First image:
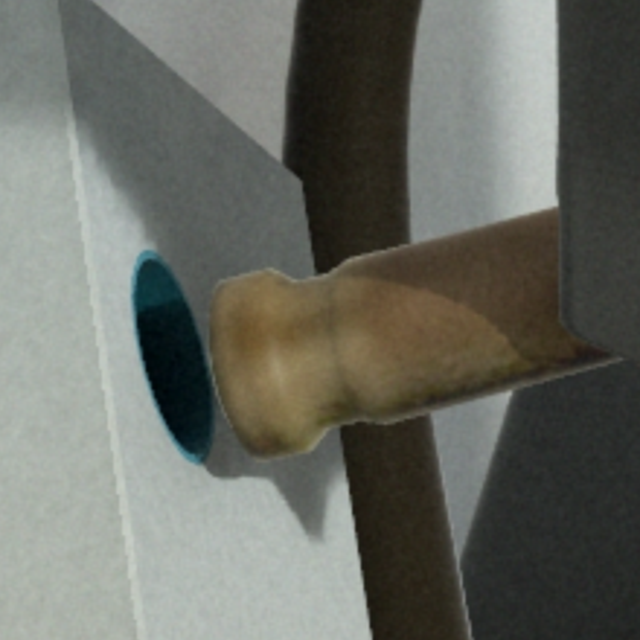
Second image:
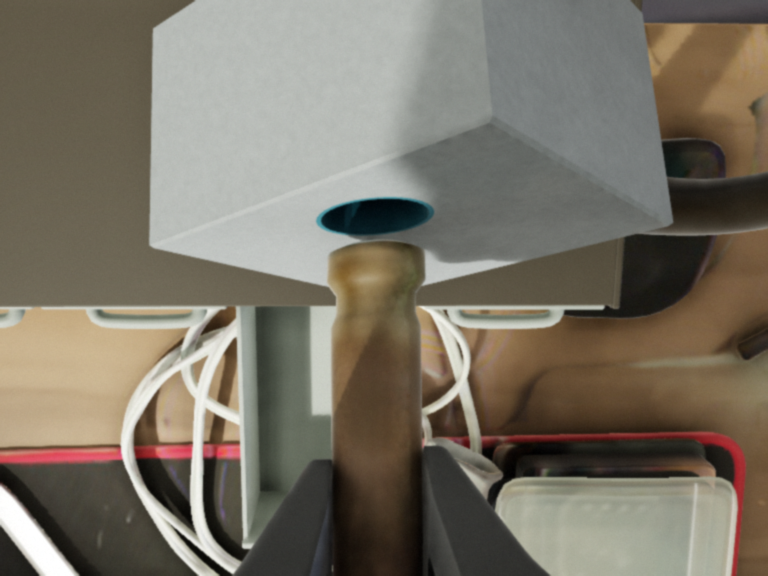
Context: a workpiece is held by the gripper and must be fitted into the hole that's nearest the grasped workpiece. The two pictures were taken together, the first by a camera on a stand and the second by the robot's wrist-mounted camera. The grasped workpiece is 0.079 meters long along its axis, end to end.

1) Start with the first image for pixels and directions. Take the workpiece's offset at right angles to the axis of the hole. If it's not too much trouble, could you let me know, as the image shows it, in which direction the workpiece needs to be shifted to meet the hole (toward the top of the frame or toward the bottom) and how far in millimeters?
Toward the top of the frame, 2.6 mm
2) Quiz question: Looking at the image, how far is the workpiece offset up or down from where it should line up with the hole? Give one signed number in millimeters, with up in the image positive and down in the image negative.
-2.6 mm
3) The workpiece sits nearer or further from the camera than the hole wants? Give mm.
Further, 1.3 mm.
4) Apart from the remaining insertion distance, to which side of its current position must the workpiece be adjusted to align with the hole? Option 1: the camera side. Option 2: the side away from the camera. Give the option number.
1
